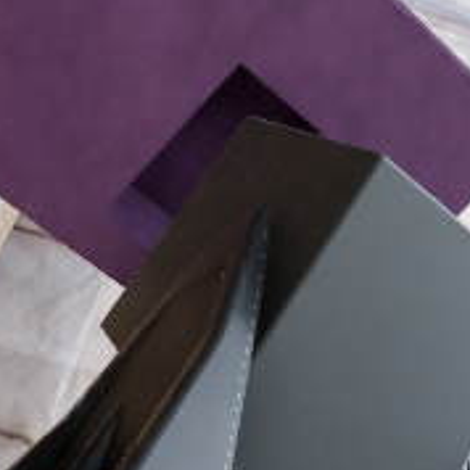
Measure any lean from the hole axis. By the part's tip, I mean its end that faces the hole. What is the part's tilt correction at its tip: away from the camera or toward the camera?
The tip needs 5° toward the camera.
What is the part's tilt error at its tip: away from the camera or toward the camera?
The tip is off by 5° away from the camera.
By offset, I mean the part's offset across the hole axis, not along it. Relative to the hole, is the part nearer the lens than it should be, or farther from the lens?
Farther
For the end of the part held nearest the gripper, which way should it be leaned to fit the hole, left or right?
left
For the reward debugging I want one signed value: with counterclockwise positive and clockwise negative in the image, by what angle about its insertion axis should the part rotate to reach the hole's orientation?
-2°
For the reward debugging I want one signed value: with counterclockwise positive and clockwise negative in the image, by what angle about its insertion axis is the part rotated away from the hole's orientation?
2°
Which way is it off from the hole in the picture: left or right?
Right
